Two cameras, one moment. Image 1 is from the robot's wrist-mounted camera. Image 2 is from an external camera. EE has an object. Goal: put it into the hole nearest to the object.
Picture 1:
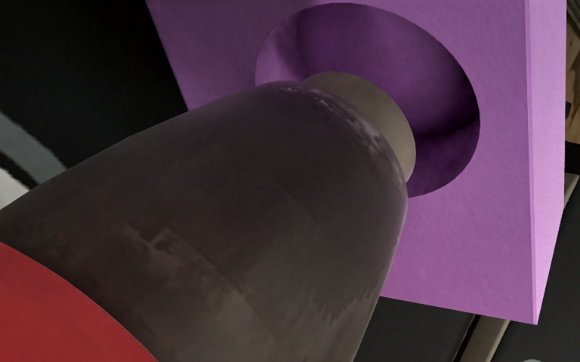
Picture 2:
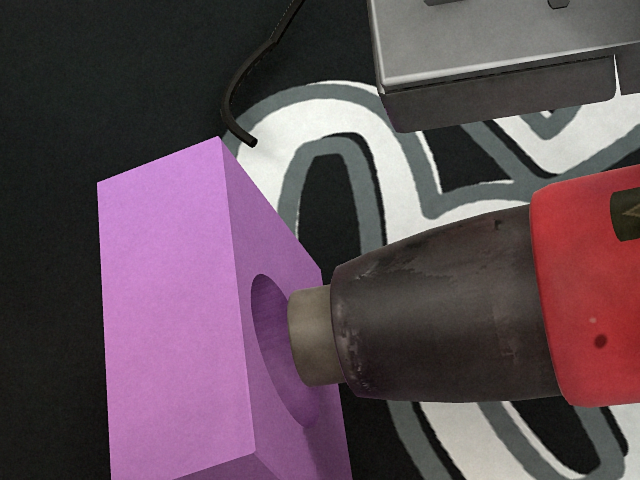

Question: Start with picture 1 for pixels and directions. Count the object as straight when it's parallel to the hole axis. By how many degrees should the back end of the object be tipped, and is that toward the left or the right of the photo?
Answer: 10°, toward the right.

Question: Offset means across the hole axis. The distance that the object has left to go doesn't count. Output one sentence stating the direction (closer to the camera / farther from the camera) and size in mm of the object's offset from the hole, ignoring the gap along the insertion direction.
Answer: The object is 3.2 mm farther from the camera.

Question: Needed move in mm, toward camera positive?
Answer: 3.2 mm

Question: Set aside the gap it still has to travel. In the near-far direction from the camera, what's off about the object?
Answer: It's too far from the camera.
